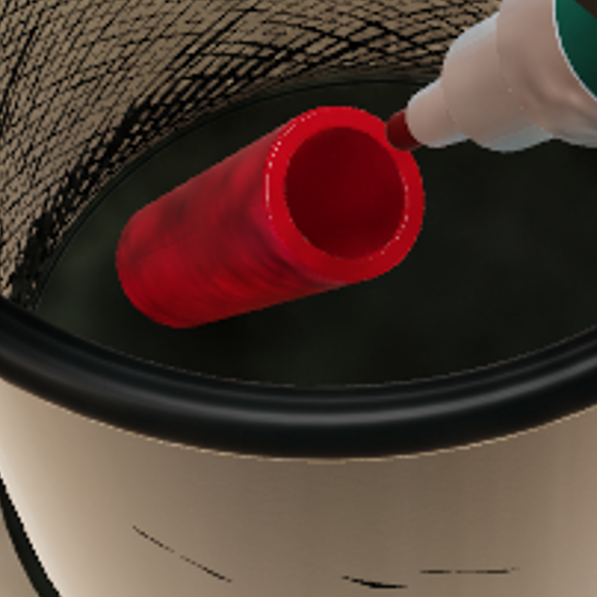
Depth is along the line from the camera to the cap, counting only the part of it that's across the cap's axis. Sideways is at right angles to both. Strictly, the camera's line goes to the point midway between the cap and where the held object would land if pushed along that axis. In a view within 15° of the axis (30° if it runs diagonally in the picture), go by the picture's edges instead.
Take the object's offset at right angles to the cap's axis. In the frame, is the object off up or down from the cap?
up
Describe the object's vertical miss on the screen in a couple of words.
Too far up
